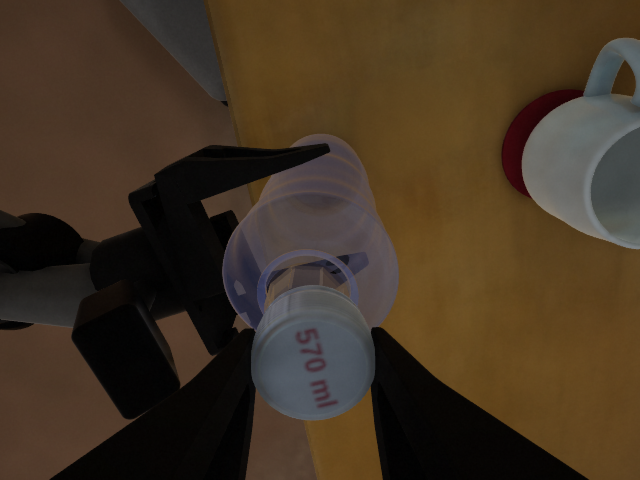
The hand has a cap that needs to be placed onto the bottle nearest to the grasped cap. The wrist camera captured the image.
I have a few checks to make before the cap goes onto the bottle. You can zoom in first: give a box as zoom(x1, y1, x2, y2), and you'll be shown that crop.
zoom(230, 250, 410, 430)
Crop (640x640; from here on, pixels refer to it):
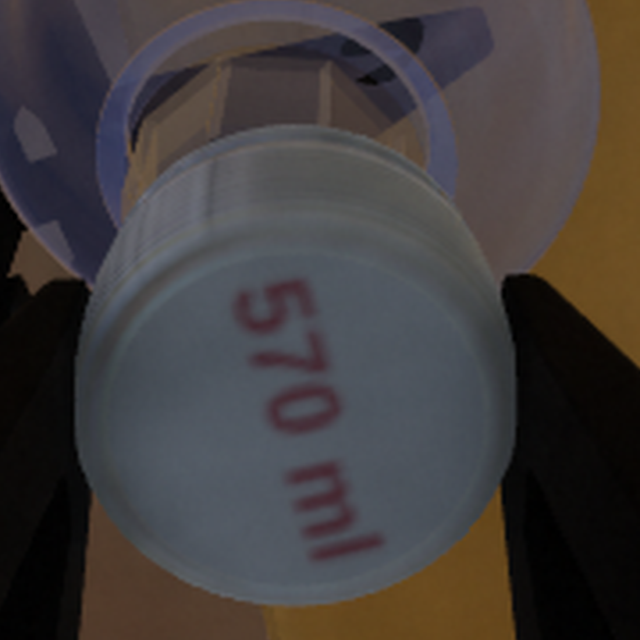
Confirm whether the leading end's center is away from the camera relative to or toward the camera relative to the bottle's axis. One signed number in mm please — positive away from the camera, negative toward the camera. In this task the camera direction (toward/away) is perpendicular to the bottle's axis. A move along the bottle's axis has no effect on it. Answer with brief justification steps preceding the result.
Leading end at [293, 299], bottle at [263, 254]
Gap along the axis ≈ 9.9 mm
Pushed straight on, it lands at [298, 237]
Its miss has a component of 20.2 px toward the camera
Scale that way ≈ 9.56 px/mm
Offset = 20.2 / 9.56 = 2.1 mm
=> -2.1
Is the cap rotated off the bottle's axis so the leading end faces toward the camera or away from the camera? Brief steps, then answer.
If it were straight, the cap would be seen about 34° from end-on
It's seen about 28° from end-on
Its back end leans 34 - 28 = 6° toward the camera, so its leading end points away from the camera
=> Away
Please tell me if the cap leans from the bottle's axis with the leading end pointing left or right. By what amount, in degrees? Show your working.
Leading end at [293, 299]
10 mm back along its center line: [295, 362]
If it were straight, that would be at [288, 372]
The difference has a component of 6.1 px right
At about 12.88 px/mm, that's 6.1 / 12.88 = 0.5 mm
Its back end leans asin(0.5 / 10) = 3° that way, so its leading end points left
=> 3 degrees left
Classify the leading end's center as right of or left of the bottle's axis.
Right
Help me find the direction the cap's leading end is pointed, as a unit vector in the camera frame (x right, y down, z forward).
[-0.03, -0.27, 0.96]
